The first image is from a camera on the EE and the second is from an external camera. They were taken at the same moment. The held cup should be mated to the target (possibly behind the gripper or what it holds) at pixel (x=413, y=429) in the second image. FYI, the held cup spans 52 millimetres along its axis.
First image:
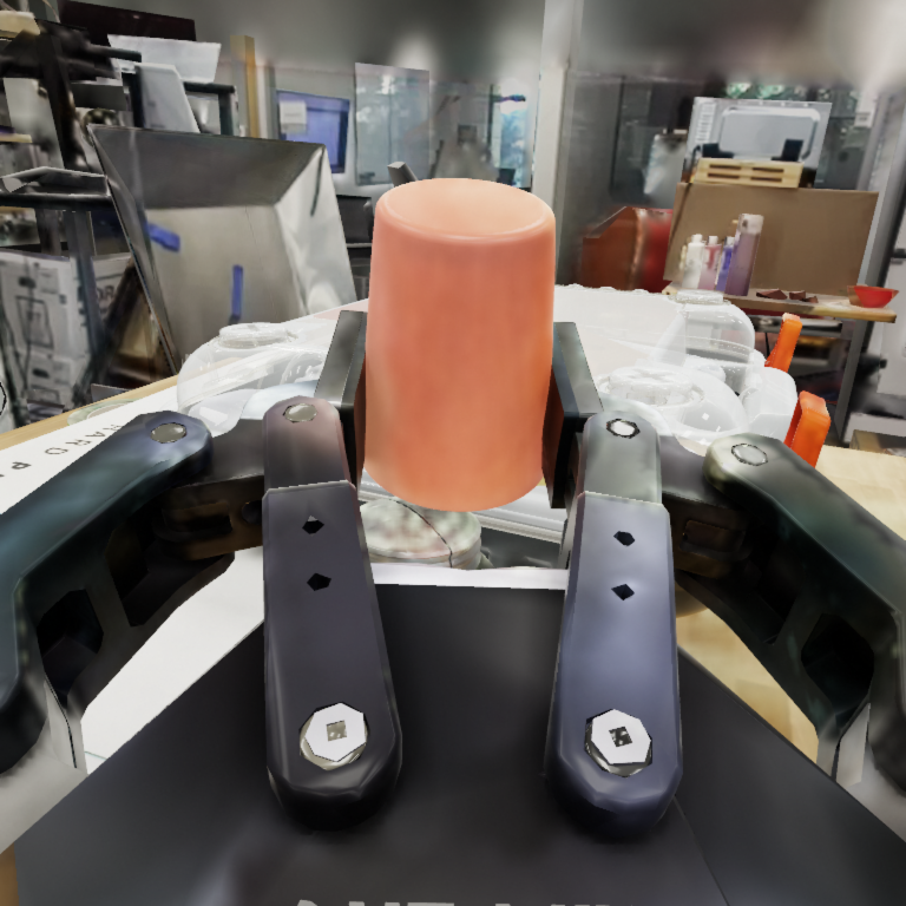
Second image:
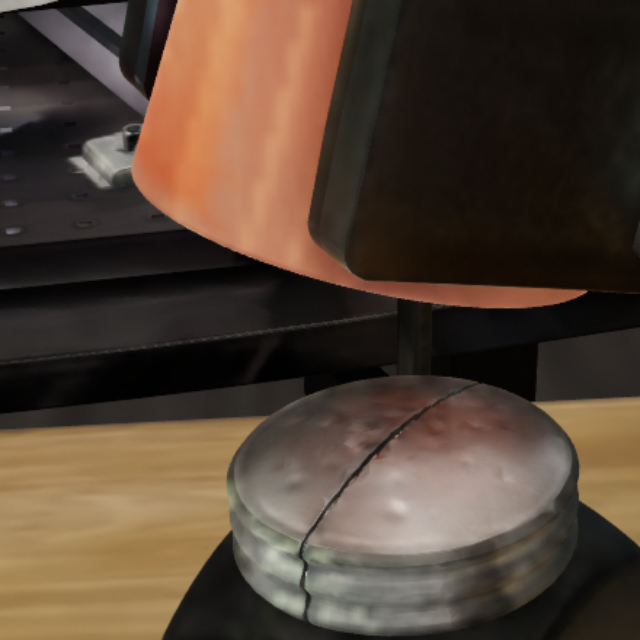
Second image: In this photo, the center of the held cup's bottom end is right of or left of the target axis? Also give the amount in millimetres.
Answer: left, 3.8 mm
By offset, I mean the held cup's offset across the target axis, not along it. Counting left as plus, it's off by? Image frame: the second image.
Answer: 3.8 mm
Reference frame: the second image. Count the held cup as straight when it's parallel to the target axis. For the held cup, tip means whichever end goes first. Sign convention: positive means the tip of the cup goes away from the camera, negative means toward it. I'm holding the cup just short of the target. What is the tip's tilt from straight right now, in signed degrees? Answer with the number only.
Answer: -7
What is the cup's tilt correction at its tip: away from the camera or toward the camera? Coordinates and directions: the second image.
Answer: The tip needs 7° away from the camera.
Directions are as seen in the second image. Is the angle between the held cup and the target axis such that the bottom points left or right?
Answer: left
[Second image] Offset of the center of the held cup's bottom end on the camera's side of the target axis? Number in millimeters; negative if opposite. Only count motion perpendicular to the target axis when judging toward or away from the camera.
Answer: -7.6
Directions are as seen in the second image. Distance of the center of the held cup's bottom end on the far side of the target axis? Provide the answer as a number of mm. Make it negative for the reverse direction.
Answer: 7.6
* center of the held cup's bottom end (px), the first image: (453, 448)
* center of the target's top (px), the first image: (412, 514)
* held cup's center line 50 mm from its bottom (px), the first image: (464, 216)
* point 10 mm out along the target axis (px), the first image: (413, 472)
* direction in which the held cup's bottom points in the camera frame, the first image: [-0.04, 0.78, 0.62]
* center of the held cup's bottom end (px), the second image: (366, 222)
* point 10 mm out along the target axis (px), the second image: (413, 324)
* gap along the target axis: 15.8 mm
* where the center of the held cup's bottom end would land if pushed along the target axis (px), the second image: (369, 389)
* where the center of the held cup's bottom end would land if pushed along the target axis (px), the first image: (450, 514)
